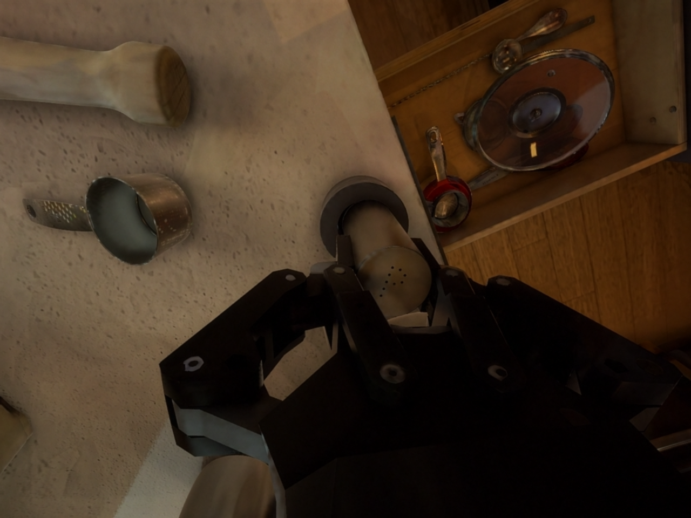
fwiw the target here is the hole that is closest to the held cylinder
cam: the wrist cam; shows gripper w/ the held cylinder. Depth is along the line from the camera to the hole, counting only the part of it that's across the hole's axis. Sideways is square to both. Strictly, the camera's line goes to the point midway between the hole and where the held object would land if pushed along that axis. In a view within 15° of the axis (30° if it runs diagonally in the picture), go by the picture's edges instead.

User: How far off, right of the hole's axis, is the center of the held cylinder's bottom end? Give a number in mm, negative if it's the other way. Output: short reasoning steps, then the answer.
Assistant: Leading end at (368,224), hole at (364,227)
Gap along the axis ≈ 2.4 mm
Pushed straight in, it lands at (367,223)
Its miss has a component of 4.4 px right
Scale that way ≈ 1.58 px/mm
Offset = 4.4 / 1.58 = 2.8 mm
Final answer: 2.8

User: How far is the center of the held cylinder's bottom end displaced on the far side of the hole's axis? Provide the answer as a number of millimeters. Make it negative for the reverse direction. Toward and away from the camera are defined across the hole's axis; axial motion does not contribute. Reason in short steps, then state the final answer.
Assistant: Leading end at (368,224), hole at (364,227)
Gap along the axis ≈ 2.4 mm
Pushed straight in, it lands at (367,223)
Its miss has a component of 2.7 px closer to the camera
Scale that way ≈ 1.5 px/mm
Offset = 2.7 / 1.5 = 1.8 mm
Final answer: -1.8
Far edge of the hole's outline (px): (373,251)
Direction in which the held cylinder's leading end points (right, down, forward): [-0.06, -0.39, 0.92]
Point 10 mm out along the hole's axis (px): (366,232)
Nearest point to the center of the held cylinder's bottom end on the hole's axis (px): (364,228)
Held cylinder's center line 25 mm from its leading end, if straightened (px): (373,238)
